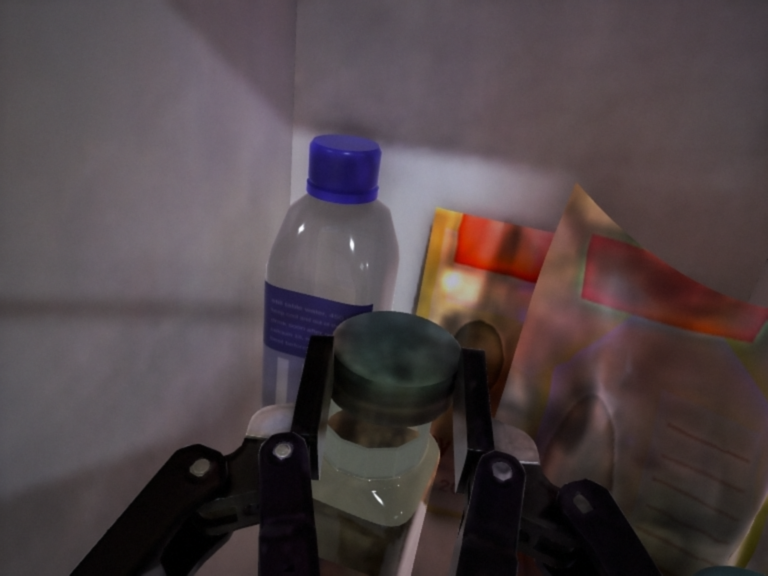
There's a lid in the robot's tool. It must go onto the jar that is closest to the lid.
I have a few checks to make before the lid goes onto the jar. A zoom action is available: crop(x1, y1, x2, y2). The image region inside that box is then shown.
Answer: crop(260, 300, 520, 560)
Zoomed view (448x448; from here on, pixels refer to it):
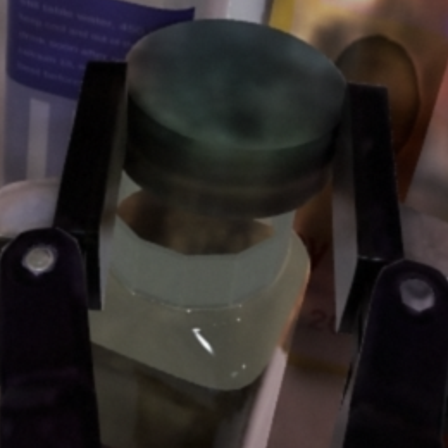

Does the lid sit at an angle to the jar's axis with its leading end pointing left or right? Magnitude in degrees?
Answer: Left, 1°

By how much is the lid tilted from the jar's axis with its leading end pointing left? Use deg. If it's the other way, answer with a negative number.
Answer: +1

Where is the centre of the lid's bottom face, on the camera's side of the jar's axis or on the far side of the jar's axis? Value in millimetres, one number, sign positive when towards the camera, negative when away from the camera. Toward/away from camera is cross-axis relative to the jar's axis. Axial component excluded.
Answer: -3.3

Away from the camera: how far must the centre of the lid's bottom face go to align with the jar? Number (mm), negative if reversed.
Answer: -3.3

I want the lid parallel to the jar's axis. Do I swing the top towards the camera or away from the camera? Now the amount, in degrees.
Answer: 0°
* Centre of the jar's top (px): (198, 190)
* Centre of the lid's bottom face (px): (224, 142)
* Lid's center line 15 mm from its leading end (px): (235, 78)
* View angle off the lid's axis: 54°
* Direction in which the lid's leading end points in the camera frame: [-0.13, 0.88, 0.45]
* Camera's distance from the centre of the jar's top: 19.4 cm
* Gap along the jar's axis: 10.2 mm
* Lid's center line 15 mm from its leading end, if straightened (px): (233, 79)
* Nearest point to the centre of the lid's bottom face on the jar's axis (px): (203, 150)
